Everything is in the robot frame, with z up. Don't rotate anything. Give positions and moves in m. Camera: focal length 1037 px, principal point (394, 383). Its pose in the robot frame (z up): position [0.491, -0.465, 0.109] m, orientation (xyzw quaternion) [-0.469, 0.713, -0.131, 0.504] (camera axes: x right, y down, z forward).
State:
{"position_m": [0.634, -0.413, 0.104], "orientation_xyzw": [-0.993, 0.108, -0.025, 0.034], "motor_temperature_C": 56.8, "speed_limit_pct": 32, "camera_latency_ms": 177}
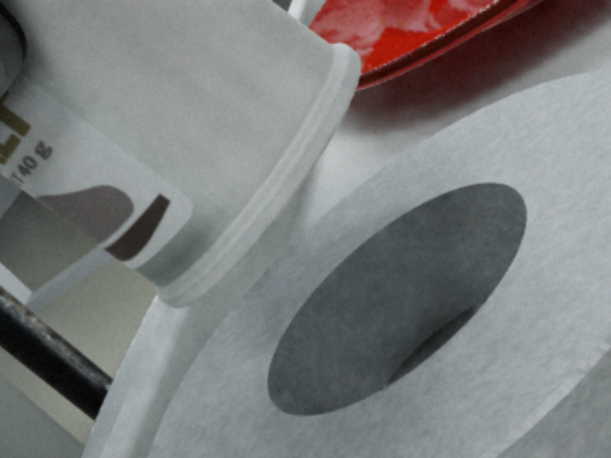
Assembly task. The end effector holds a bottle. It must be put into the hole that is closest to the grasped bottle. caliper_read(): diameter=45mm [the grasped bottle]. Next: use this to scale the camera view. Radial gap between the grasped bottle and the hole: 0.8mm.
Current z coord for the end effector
0.104 m
